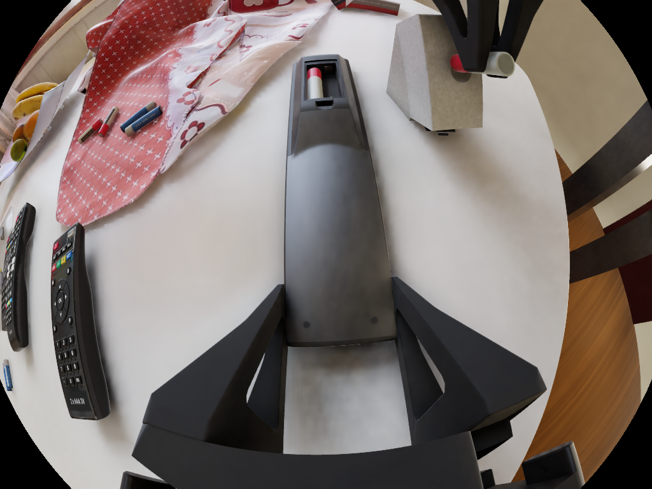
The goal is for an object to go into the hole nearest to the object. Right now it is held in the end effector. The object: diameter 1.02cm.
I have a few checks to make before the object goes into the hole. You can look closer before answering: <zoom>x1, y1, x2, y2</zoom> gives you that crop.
<zoom>390, 10, 490, 110</zoom>
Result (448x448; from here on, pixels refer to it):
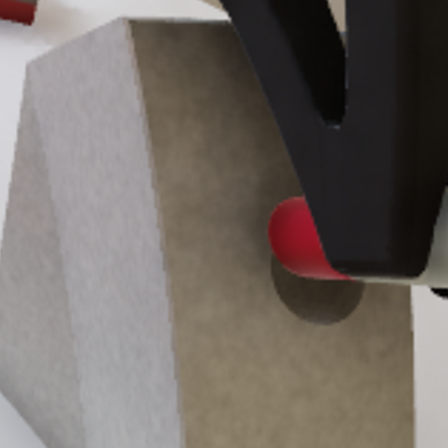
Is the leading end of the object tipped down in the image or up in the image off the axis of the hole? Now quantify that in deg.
down, 2°
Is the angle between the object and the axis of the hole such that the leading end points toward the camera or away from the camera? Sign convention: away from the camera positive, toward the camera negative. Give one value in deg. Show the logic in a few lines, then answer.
If it were straight, the object would be seen about 30° from end-on
It's seen about 27° from end-on
Its tail end leans 30 - 27 = 3° toward the camera, so its leading end points away from the camera
So: 3
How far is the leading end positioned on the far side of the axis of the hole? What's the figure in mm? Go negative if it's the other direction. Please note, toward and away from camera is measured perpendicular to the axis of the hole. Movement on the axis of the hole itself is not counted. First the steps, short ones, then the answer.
Leading end at x=299, y=237, hole at x=319, y=272
Gap along the axis ≈ 0.9 mm
Pushed straight in, it lands at x=296, y=237
Its miss has a component of 21.9 px toward the camera
Scale that way ≈ 6.95 px/mm
Offset = 21.9 / 6.95 = 3.2 mm
So: -3.2
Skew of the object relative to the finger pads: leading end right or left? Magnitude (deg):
0°
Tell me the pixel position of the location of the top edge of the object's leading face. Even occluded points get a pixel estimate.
x=296, y=198
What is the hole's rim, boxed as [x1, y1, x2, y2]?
[270, 219, 365, 324]
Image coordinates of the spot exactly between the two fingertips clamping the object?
x=427, y=287
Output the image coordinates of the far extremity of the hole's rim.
x=365, y=277
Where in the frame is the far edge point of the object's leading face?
x=335, y=241
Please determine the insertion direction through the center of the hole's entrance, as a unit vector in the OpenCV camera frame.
[-0.03, -0.65, 0.76]
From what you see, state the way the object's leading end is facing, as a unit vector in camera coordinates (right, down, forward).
[0.03, -0.63, 0.78]
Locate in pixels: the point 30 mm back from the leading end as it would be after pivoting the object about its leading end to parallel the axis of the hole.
x=446, y=252
